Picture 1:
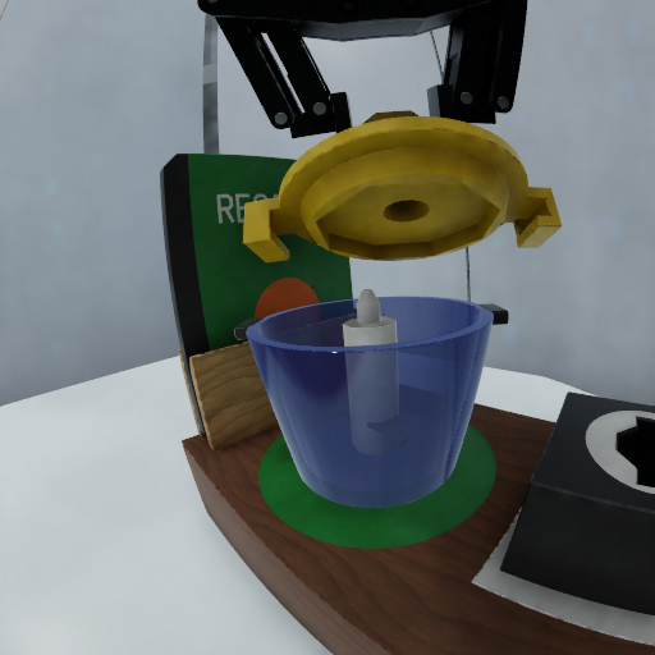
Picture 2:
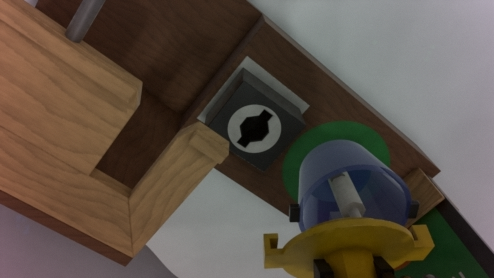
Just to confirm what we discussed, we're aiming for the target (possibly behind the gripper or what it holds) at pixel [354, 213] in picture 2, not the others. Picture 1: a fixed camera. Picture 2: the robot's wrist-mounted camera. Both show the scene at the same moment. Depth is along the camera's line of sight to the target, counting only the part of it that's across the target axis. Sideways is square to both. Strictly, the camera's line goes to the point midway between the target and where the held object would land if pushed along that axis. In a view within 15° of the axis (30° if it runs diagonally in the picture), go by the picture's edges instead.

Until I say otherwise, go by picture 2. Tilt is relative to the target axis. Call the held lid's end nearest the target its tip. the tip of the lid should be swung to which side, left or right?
left
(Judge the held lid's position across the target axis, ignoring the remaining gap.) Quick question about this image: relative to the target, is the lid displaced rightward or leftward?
It's displaced leftward.
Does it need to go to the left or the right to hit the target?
right
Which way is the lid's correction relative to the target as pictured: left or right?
Right
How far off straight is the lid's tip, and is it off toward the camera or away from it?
19°, toward the camera
